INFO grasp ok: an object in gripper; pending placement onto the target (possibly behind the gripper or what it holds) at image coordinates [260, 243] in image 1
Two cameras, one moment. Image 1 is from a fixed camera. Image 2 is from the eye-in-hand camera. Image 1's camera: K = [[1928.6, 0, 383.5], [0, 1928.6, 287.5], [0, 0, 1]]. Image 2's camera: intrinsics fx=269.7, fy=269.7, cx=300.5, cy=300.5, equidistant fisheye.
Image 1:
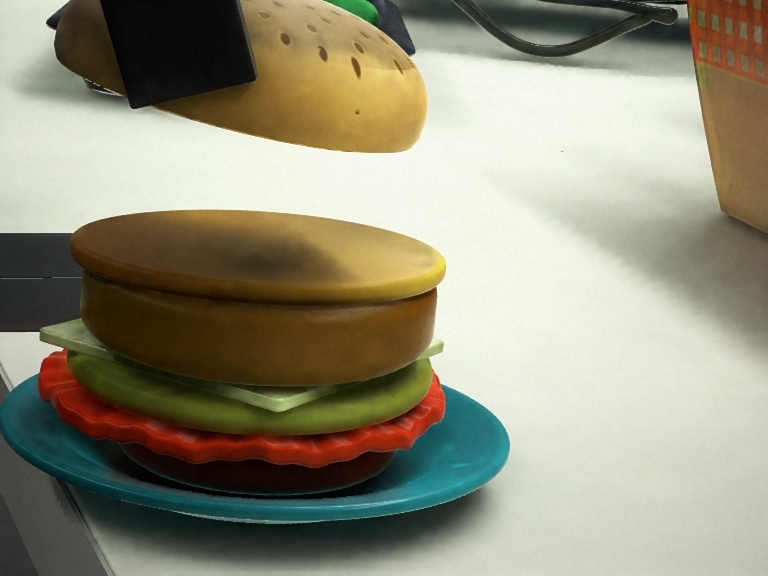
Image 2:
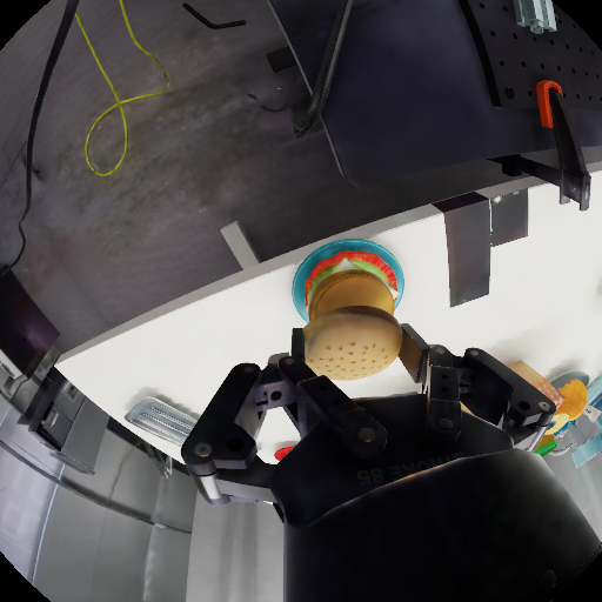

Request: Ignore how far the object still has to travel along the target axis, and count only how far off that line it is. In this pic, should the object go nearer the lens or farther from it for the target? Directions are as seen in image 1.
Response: Farther

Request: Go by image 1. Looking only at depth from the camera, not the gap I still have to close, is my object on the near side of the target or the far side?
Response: It's on the near side.

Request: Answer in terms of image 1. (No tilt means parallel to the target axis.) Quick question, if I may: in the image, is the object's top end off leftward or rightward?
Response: It is off 10° rightward.

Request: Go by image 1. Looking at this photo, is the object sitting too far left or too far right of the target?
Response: It's sitting too far left.
